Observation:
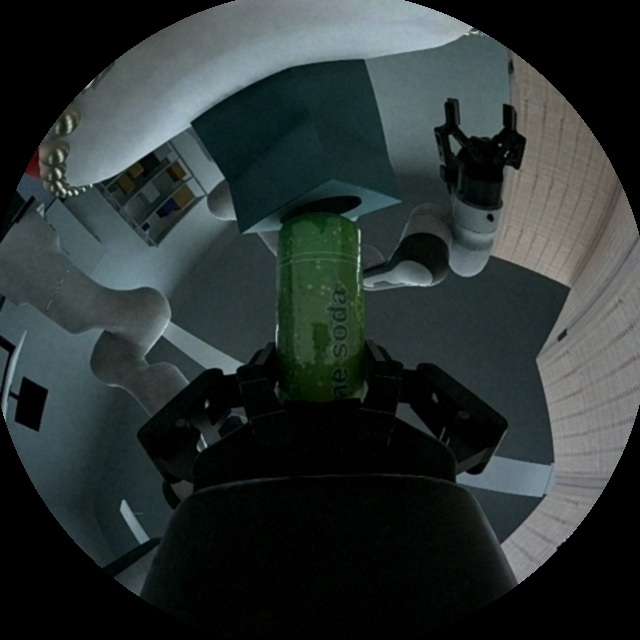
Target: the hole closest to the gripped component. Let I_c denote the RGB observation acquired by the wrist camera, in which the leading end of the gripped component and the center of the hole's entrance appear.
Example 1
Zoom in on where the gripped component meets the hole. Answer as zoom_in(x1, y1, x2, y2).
zoom_in(100, 60, 440, 400)
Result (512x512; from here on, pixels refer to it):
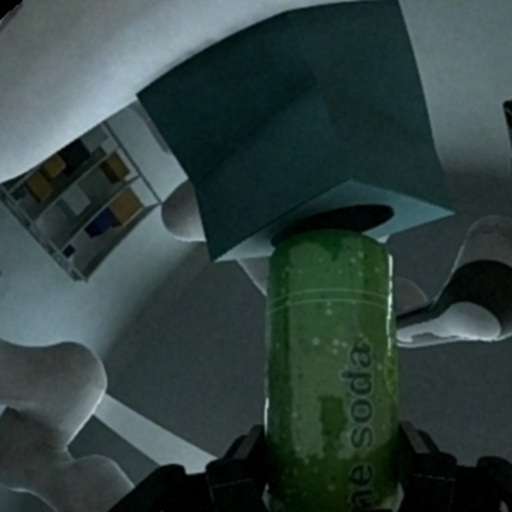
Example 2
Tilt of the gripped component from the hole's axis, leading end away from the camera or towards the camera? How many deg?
17.0 degrees away
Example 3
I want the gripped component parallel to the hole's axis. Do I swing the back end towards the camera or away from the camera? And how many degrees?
17.0 degrees away
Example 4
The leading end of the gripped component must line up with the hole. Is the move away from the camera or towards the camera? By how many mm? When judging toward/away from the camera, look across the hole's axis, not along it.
Hard to tell from this view: probably between 5.0 mm towards and 8.0 mm away. A closer look or another angle would help.
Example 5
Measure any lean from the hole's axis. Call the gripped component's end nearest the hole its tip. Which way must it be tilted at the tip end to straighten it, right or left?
left
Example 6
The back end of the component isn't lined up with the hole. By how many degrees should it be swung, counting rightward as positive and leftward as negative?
+12.8°
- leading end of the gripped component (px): [330, 253]
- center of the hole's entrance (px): [333, 228]
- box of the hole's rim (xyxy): [270, 204, 395, 248]
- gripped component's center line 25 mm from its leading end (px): [330, 304]
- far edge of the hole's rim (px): [335, 240]
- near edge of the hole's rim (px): [329, 210]
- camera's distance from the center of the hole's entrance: 16.8 cm
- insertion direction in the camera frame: [-0.26, -0.94, -0.21]
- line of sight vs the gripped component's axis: 63.8 degrees
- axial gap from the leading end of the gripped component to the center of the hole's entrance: 12.4 mm
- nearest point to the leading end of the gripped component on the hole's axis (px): [340, 252]
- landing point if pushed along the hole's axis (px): [323, 228]
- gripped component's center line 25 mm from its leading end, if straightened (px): [344, 304]
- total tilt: 21.2 degrees
